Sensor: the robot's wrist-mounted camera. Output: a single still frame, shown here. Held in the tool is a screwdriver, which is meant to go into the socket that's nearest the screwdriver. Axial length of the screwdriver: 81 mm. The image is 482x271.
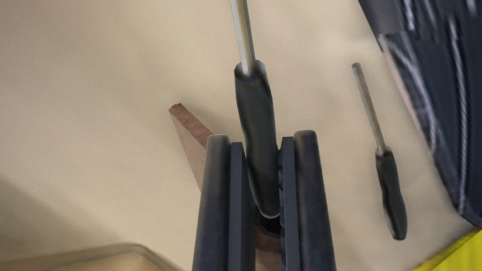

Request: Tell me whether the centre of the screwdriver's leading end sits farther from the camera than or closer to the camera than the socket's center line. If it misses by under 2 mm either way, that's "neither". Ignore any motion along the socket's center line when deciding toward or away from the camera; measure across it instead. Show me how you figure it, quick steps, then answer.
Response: Leading end at (271, 208), socket at (281, 212)
Gap along the axis ≈ 2.8 mm
Pushed straight in, it lands at (272, 215)
Its miss has a component of 0.8 px closer to the camera
Scale that way ≈ 3.75 px/mm
Offset = 0.8 / 3.75 = 0.2 mm
So: neither
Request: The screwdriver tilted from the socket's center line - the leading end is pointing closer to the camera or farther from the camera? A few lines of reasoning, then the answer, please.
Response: If it were straight, the screwdriver would be seen about 32° from end-on
It's seen about 26° from end-on
Its back end leans 32 - 26 = 6° closer to the camera, so its leading end points farther from the camera
So: farther
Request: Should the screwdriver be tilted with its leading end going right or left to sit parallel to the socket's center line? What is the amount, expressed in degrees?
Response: right, 1°
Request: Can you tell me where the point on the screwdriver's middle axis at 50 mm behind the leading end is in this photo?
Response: (246, 54)
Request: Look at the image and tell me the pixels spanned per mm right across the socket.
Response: 4.3
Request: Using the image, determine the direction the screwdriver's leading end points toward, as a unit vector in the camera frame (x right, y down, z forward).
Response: [0.12, 0.57, 0.82]
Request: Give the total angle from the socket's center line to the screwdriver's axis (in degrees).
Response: 6°
